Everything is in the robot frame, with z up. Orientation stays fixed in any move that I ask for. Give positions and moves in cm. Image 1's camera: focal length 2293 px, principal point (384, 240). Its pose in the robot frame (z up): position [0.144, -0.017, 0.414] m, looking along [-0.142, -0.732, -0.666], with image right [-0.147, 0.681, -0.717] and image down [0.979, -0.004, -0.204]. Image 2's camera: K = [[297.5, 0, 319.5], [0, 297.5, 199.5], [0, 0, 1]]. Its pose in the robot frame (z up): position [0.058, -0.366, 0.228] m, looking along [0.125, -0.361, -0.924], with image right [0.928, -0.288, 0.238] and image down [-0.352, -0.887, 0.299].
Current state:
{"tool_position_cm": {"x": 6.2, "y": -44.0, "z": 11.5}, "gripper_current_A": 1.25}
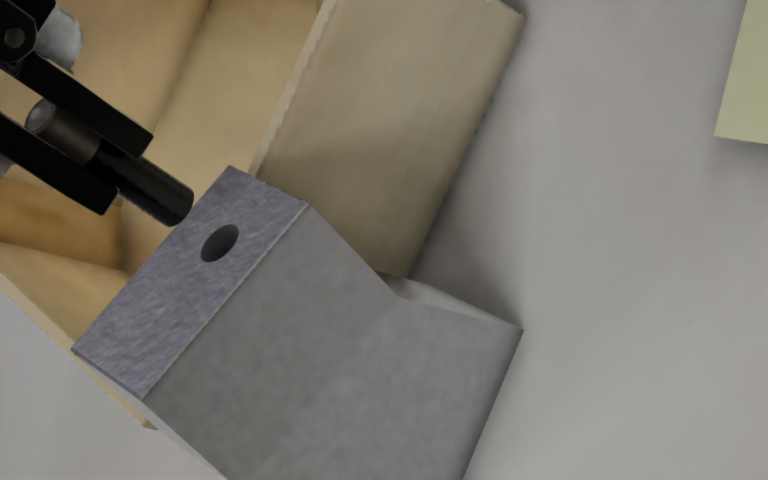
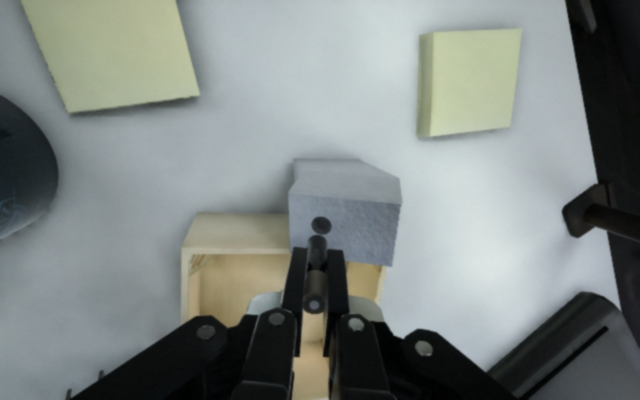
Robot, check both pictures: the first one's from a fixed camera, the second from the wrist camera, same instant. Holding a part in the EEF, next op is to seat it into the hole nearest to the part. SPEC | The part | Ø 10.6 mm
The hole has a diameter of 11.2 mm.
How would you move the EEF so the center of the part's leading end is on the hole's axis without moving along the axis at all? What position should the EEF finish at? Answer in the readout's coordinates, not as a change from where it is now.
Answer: {"x": 6.3, "y": -43.7, "z": 11.5}
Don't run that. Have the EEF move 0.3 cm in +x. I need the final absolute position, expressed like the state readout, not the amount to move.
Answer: {"x": 6.5, "y": -44.0, "z": 11.5}
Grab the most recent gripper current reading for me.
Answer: 1.25 A
